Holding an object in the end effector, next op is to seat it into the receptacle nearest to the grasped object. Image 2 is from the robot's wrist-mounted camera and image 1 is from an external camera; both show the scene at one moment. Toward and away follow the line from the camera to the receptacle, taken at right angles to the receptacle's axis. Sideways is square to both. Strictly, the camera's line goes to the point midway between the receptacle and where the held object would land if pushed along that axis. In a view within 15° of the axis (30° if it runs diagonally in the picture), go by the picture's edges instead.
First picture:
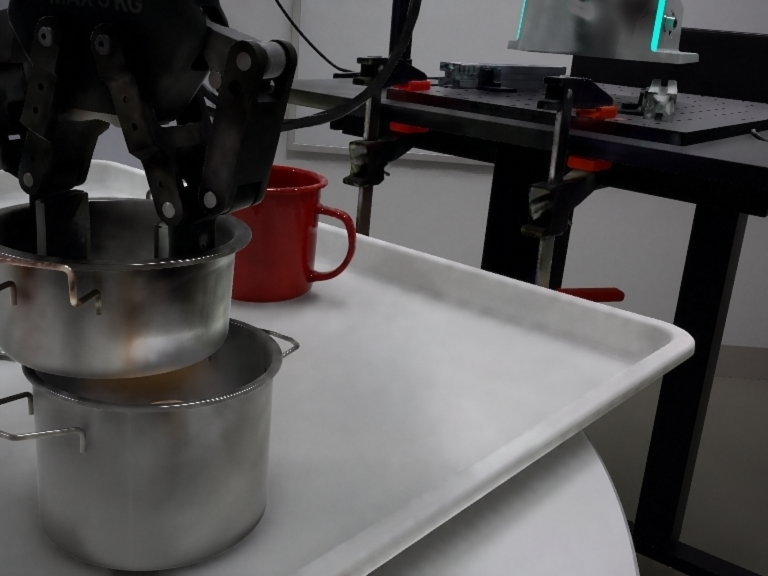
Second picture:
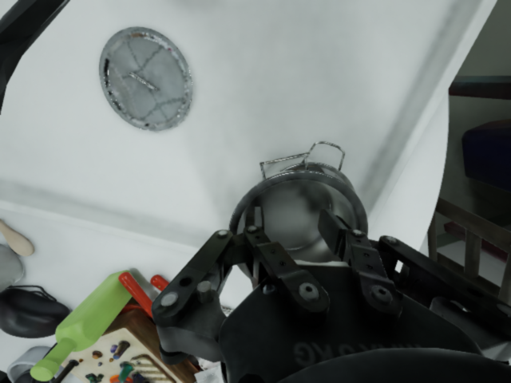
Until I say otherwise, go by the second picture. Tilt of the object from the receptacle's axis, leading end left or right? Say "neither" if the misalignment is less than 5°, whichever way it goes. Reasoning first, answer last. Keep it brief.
Leading end at (287, 213)
30 mm back along its center line: (293, 229)
If it were straight, that would be at (293, 229)
The difference has a component of 0.2 px right
At about 1.25 px/mm, that's 0.2 / 1.25 = 0.2 mm
Its back end leans asin(0.2 / 30) = 0° that way
Final answer: neither

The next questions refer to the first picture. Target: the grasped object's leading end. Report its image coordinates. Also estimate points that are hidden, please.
(116, 338)

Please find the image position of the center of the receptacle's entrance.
(156, 351)

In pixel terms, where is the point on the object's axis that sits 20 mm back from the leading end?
(115, 289)

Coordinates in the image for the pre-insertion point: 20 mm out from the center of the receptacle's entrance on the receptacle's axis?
(156, 302)

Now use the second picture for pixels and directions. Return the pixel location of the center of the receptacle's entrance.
(306, 212)

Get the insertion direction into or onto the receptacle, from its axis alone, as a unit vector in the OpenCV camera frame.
[0.01, -0.31, 0.95]

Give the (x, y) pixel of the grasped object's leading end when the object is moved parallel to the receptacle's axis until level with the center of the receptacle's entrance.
(287, 212)

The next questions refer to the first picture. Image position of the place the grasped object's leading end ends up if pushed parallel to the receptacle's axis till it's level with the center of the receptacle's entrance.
(116, 342)
